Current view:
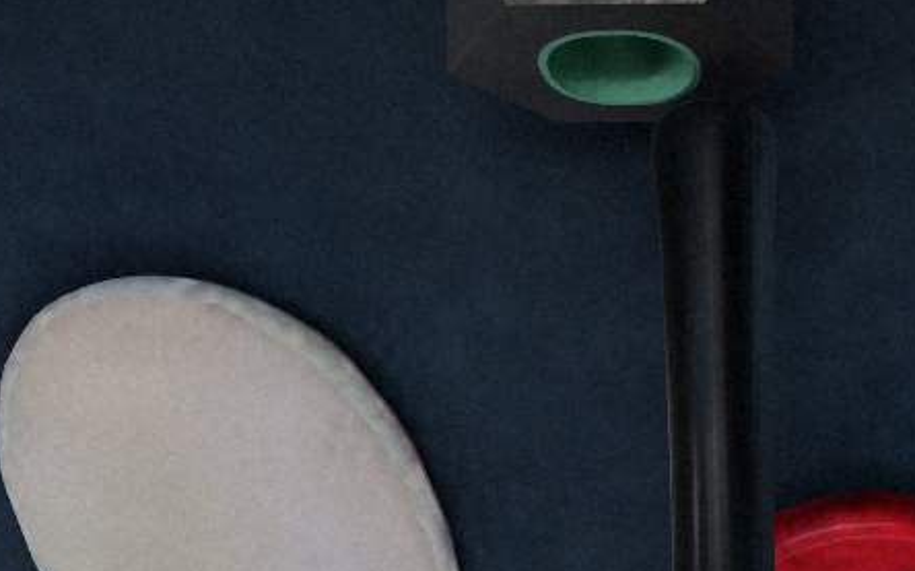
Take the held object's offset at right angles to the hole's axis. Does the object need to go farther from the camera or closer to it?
Closer to the camera, by 8 mm.
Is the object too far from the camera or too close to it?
Too far from the camera, by 8 mm.
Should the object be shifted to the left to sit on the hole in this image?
Yes
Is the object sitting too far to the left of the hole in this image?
No
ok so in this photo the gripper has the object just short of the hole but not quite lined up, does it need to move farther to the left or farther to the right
farther to the left
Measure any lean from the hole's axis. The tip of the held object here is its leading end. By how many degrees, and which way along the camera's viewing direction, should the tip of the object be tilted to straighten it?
1.6° away from the camera
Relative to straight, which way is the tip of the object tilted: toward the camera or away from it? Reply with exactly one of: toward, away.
toward
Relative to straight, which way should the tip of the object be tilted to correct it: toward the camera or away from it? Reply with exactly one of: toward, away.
away
